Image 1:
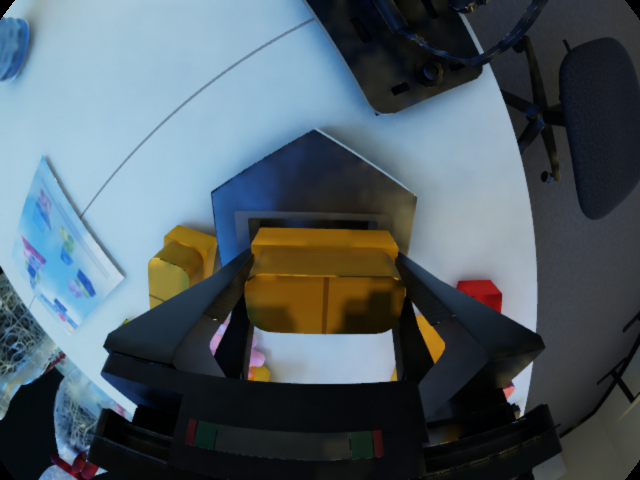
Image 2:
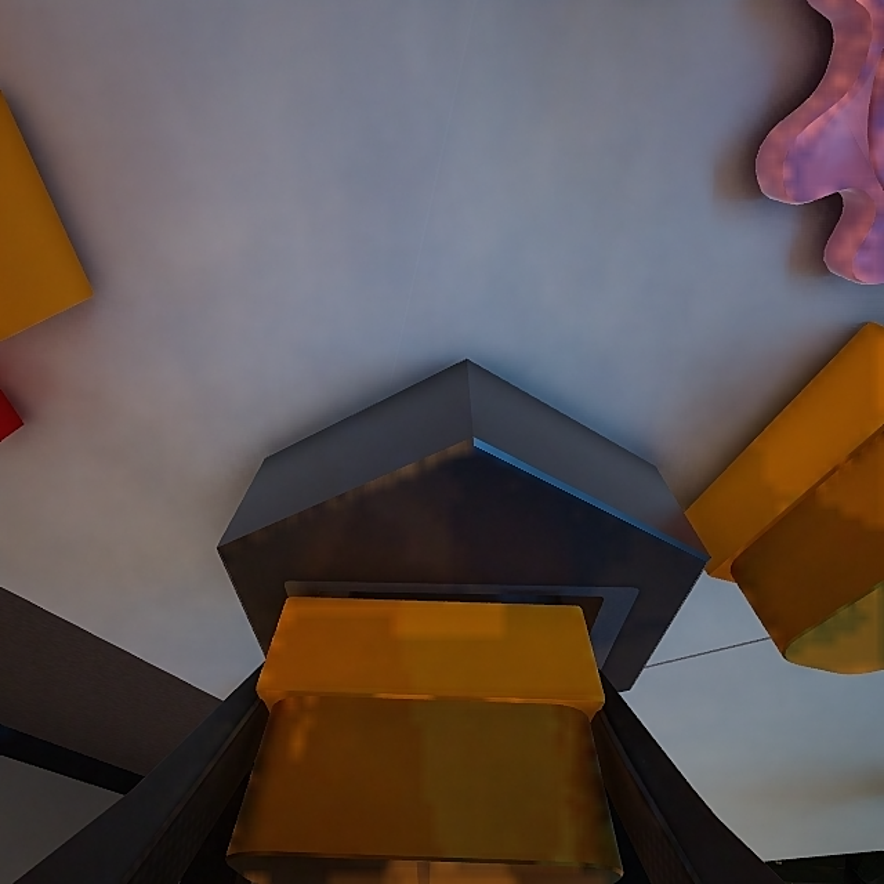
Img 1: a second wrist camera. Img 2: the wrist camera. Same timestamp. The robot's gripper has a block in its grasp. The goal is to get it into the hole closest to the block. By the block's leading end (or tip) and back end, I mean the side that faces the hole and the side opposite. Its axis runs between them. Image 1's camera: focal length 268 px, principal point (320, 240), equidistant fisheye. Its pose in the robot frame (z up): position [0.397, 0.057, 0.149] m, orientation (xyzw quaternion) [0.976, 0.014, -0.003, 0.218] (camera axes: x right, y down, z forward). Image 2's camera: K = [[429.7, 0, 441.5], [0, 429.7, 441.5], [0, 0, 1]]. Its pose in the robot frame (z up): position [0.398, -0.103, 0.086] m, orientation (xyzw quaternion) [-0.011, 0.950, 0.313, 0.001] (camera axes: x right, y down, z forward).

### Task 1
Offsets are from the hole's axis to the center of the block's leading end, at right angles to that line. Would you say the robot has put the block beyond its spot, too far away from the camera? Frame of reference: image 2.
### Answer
No

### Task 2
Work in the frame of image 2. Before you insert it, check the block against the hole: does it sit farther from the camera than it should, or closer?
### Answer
Closer

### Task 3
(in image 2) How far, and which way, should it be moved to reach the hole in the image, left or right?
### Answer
6 mm right

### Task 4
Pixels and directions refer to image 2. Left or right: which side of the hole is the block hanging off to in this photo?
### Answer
left

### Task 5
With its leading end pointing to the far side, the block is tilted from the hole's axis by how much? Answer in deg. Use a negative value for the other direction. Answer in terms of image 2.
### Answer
0

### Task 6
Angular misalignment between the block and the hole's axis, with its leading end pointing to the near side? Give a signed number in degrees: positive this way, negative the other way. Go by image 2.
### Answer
0

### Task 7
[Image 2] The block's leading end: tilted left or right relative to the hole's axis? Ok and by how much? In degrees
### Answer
Right, 1°

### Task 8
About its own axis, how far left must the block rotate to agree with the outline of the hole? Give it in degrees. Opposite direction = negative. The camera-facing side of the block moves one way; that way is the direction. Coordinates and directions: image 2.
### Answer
0
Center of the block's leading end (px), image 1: (323, 257)
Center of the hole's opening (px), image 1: (311, 248)
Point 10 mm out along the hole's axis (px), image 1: (311, 258)
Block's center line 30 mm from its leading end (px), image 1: (324, 293)
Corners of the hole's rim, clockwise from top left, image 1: (247, 217), (378, 221), (370, 276), (253, 273)
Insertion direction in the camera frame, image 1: [0.01, -0.42, 0.91]
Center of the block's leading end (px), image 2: (433, 638)
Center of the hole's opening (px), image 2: (458, 632)
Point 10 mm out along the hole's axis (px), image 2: (459, 675)
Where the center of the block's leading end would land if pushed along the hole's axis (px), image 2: (433, 625)
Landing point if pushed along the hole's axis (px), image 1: (323, 254)
